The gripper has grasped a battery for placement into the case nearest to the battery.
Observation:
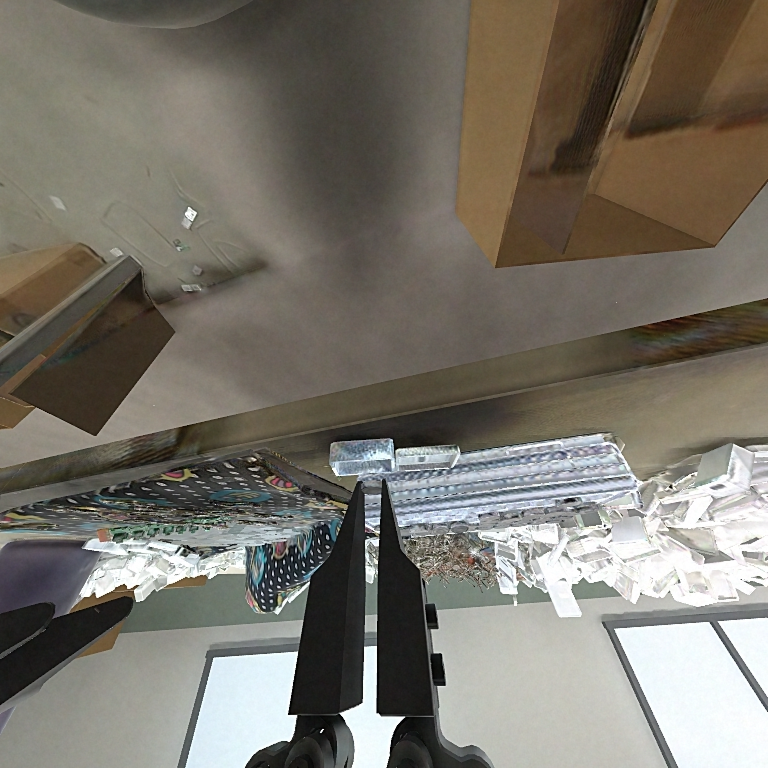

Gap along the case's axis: 5.8 mm
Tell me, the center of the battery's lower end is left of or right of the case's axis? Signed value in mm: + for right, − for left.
4.2
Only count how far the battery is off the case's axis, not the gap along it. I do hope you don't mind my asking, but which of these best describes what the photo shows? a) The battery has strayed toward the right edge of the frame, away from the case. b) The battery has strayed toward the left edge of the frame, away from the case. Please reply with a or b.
a
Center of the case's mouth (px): (363, 467)
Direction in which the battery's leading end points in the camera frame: [-0.05, -0.76, 0.65]
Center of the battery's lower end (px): (373, 483)
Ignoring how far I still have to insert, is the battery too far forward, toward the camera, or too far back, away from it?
It's too far back.
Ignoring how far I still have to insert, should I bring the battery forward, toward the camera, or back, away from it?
I should bring it forward.
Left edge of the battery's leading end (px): (360, 483)
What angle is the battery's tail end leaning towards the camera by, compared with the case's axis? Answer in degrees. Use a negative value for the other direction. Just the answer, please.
1.8
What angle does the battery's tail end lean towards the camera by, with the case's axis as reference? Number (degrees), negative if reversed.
1.8
